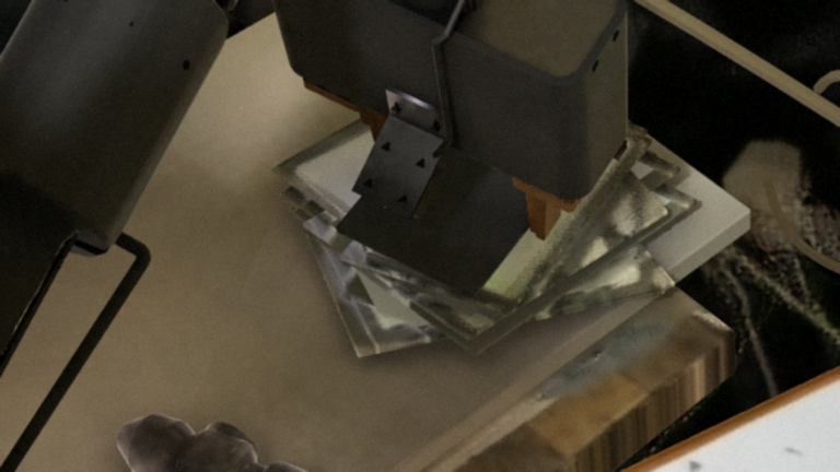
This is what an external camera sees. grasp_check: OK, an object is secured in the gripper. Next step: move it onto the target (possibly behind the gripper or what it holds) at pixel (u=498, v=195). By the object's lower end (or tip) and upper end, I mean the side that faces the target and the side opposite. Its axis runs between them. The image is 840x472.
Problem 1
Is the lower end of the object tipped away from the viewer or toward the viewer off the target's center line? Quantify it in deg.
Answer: Away, 6°
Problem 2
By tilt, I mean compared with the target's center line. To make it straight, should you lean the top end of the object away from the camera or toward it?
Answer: away
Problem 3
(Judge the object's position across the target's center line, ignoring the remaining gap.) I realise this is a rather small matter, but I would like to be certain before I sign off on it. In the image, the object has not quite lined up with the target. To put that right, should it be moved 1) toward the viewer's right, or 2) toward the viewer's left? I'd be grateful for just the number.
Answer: 1
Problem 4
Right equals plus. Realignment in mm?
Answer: 8.6 mm
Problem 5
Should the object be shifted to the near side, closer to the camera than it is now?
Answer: No
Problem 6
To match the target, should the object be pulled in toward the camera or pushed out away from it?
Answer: Pushed out
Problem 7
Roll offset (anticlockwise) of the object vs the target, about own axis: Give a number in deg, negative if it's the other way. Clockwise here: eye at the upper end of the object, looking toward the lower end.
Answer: 0
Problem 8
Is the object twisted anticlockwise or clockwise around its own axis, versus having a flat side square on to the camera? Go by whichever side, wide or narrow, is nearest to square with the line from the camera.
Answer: Clockwise
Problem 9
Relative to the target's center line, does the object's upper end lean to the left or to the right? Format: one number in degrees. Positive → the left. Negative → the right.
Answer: -5
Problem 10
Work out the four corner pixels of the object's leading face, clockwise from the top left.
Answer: [477, 60], [612, 122], [473, 299], [335, 231]
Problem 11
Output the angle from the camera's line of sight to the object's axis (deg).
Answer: 41°
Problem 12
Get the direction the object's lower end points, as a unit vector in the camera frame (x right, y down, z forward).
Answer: [-0.01, 0.64, 0.77]
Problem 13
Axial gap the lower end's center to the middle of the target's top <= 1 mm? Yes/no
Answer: No
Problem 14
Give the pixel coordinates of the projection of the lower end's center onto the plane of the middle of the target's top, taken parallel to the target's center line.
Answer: [479, 218]
